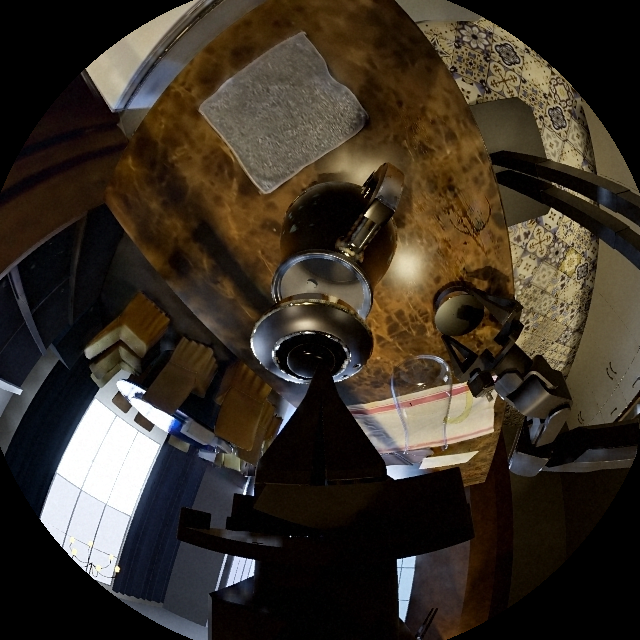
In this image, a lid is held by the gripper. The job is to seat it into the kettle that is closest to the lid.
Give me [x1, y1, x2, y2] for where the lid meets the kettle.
[190, 190, 420, 420]
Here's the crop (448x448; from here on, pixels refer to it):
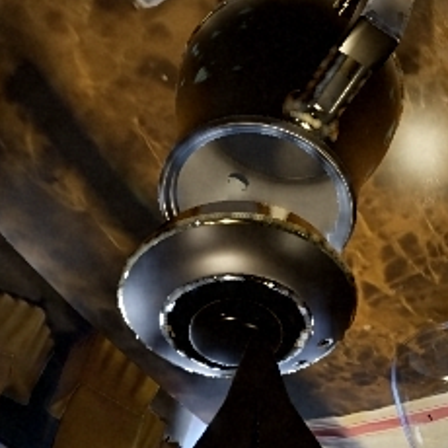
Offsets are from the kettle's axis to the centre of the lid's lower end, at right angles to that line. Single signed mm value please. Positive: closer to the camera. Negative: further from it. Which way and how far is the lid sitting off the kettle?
9.7
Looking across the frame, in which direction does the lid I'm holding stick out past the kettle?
To the right.
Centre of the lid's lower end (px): [238, 280]
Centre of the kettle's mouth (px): [254, 212]
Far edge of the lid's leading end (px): [222, 339]
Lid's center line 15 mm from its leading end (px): [237, 313]
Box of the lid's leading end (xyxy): [140, 198, 338, 341]
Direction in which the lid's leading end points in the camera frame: [0.02, -0.66, 0.75]
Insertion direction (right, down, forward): [0.17, -0.66, 0.73]
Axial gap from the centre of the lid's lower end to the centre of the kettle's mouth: 0.0523 m
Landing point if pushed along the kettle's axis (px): [262, 196]
